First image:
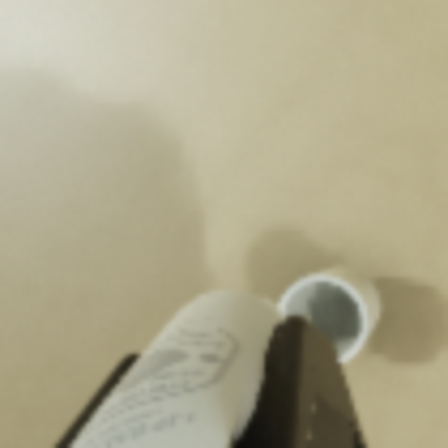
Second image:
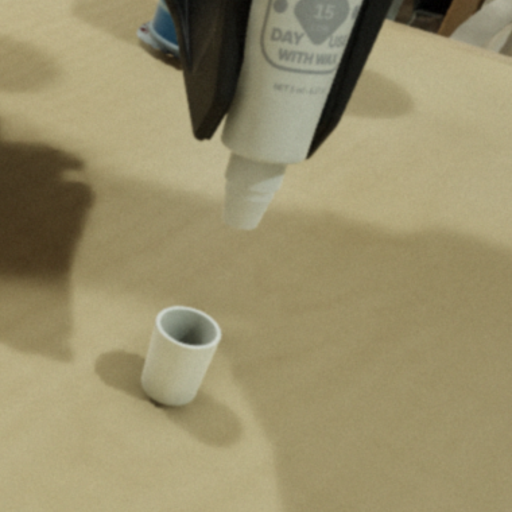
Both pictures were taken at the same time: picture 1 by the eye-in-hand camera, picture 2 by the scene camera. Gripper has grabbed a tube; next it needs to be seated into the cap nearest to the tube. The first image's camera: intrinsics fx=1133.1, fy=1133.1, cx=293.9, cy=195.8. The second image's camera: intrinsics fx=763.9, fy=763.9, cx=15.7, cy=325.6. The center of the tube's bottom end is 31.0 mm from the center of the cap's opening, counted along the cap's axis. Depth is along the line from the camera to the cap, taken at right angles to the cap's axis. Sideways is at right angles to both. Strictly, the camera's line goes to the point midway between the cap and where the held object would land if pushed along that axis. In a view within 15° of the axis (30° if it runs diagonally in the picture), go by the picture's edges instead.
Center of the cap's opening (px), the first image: (322, 321)
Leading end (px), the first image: (259, 320)
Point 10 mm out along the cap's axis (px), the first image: (309, 331)
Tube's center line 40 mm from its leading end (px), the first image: (174, 418)
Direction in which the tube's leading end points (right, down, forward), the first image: [0.19, -0.14, 0.97]
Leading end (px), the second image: (238, 224)
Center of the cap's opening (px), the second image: (188, 326)
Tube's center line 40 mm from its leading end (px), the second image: (304, 9)
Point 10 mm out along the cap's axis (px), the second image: (199, 292)
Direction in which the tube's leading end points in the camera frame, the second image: [-0.12, 0.82, 0.55]
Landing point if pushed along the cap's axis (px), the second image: (197, 342)
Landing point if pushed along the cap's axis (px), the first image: (305, 291)

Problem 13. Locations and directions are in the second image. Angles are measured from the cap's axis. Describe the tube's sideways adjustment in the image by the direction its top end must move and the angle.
Right, 2°

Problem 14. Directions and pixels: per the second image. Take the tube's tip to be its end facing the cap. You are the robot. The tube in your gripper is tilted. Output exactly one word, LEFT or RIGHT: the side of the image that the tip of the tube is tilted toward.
RIGHT

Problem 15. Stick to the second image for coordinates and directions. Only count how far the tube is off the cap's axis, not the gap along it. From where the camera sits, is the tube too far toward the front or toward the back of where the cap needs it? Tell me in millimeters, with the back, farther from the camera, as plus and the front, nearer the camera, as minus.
-4.6 mm

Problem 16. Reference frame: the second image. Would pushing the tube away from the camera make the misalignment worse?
No

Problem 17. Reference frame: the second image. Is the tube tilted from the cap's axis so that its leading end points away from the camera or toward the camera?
Toward

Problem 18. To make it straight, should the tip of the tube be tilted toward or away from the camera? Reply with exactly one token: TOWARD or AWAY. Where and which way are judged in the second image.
AWAY

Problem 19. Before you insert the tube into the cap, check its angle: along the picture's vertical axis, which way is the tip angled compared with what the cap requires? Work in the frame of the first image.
Up

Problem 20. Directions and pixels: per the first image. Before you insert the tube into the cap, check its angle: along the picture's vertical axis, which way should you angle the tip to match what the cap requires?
Down

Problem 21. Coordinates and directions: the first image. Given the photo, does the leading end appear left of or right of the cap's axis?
Left

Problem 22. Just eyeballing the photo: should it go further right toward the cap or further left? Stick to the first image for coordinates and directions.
It should go further right.
